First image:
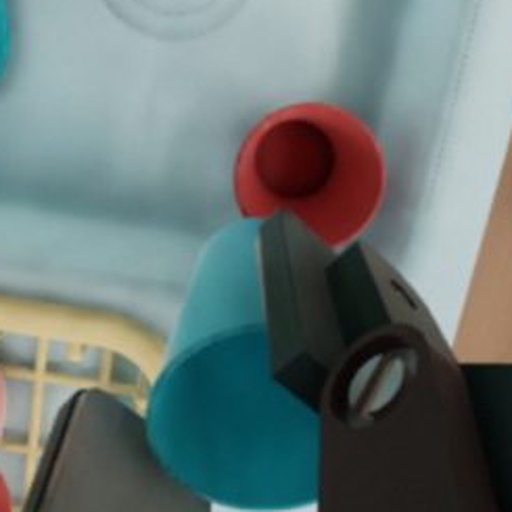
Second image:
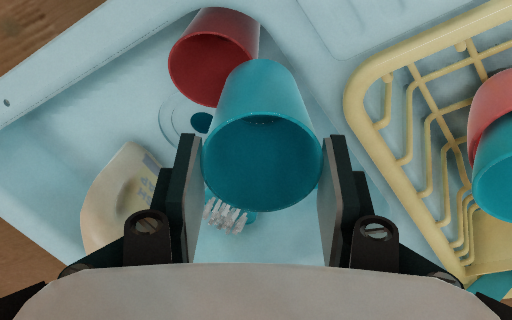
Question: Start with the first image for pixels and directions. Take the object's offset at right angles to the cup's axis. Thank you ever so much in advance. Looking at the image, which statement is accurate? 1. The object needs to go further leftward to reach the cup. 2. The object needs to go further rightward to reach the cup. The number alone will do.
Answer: 2
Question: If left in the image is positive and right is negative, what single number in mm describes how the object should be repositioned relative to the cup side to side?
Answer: -14.3 mm
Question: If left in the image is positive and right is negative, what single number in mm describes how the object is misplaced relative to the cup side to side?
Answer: +14.3 mm
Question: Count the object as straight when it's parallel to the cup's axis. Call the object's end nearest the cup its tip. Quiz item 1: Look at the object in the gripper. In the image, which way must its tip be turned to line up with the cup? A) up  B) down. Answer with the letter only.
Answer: B
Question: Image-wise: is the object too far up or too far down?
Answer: Too far down
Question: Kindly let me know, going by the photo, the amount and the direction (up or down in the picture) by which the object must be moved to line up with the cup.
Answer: Up, 20.8 mm
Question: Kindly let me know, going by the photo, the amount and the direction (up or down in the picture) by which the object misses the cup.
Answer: Down, 20.8 mm
